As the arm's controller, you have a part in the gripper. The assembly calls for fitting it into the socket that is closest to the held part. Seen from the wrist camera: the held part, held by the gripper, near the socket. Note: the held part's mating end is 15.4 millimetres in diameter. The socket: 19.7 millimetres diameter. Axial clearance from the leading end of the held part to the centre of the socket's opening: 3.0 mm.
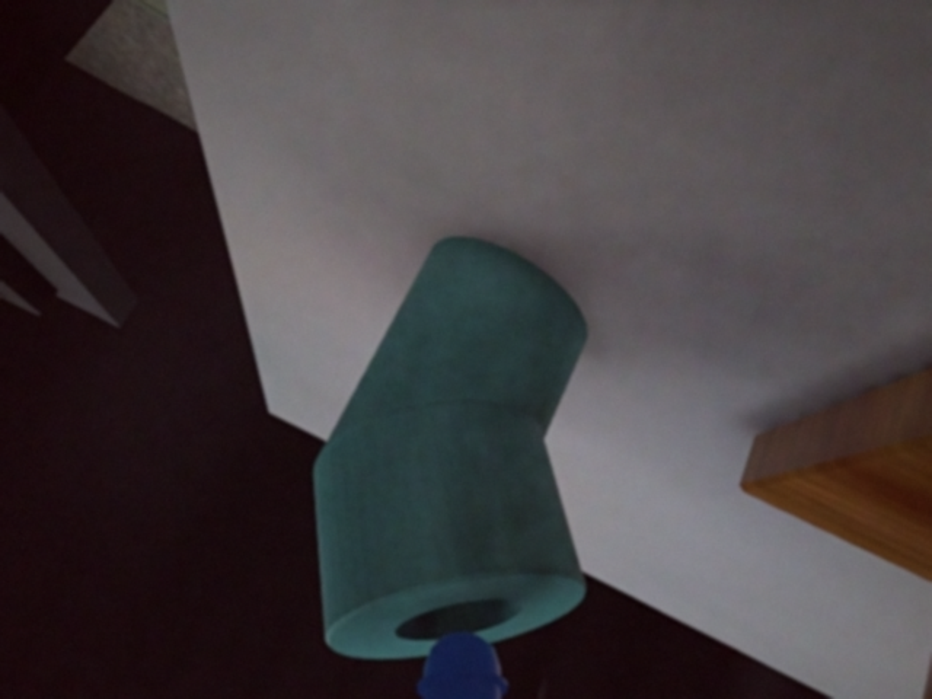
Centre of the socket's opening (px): (459, 621)
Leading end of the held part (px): (461, 641)
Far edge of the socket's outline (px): (462, 636)
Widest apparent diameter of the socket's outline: 131 px
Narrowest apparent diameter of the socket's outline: 33 px
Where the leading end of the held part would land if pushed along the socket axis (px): (458, 621)
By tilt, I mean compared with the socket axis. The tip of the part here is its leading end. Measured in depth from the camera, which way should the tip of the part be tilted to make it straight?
Toward the camera
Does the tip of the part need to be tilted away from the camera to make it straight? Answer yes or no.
no
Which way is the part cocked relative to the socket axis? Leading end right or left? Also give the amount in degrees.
Right, 9°
